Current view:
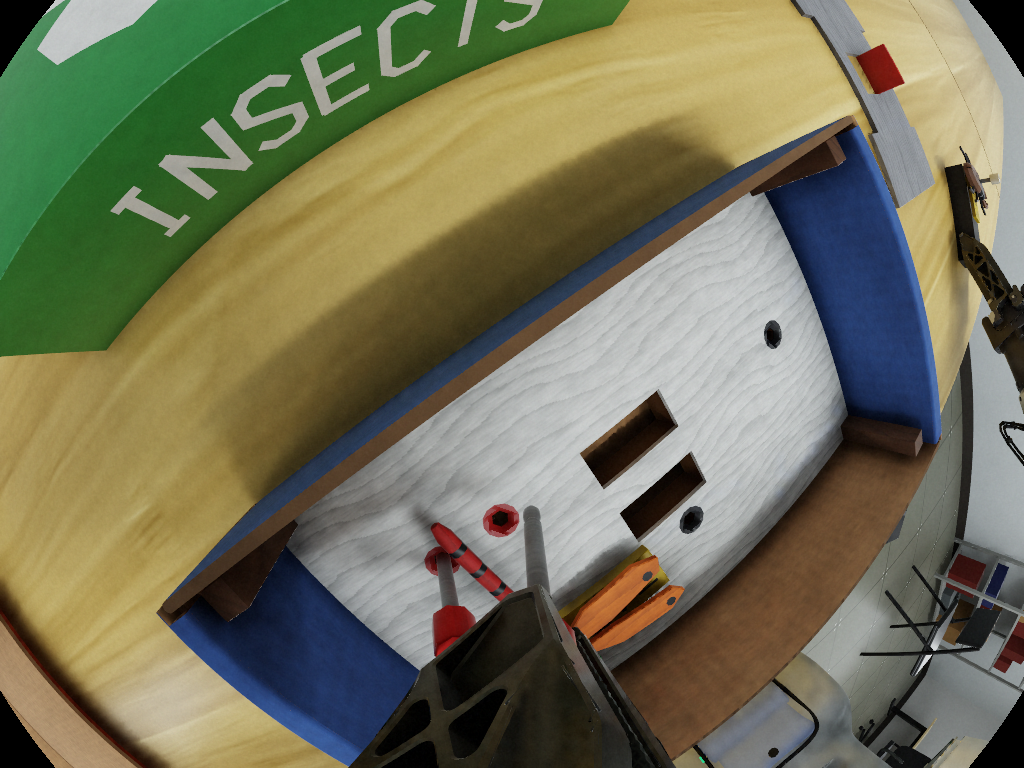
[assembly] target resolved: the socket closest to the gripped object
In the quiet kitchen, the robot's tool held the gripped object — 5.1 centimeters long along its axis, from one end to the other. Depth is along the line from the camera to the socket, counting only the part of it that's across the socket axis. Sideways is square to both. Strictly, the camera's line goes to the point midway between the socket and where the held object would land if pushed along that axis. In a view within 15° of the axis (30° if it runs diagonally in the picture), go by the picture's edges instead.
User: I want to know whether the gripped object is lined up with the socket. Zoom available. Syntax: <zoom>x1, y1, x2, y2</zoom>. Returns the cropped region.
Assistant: <zoom>450, 420, 630, 600</zoom>
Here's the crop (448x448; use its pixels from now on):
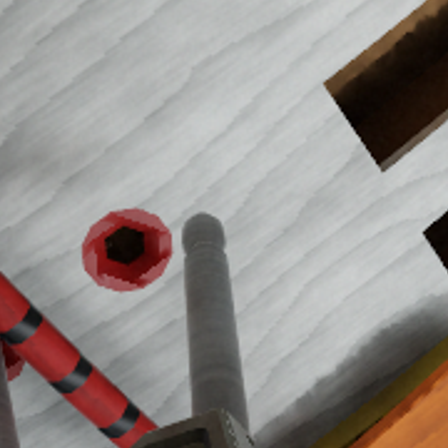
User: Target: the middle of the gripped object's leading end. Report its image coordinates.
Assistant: (201, 218)
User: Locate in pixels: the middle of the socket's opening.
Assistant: (127, 251)
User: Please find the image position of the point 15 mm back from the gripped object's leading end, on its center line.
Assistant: (210, 308)
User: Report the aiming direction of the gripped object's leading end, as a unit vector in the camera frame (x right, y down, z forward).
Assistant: [-0.01, -0.23, 0.97]
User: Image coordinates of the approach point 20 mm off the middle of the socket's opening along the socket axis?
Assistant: (170, 337)
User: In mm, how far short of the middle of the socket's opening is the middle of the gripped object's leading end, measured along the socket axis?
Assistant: 13 mm
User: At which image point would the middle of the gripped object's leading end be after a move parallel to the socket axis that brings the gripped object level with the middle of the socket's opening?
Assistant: (169, 172)
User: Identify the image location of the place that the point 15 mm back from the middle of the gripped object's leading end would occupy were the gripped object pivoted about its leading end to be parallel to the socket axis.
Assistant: (249, 285)
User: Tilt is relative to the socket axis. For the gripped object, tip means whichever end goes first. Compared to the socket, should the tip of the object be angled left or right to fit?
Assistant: Left.
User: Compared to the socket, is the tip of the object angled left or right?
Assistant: Right.
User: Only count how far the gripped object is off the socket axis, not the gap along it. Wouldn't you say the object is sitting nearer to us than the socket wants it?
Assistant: Yes
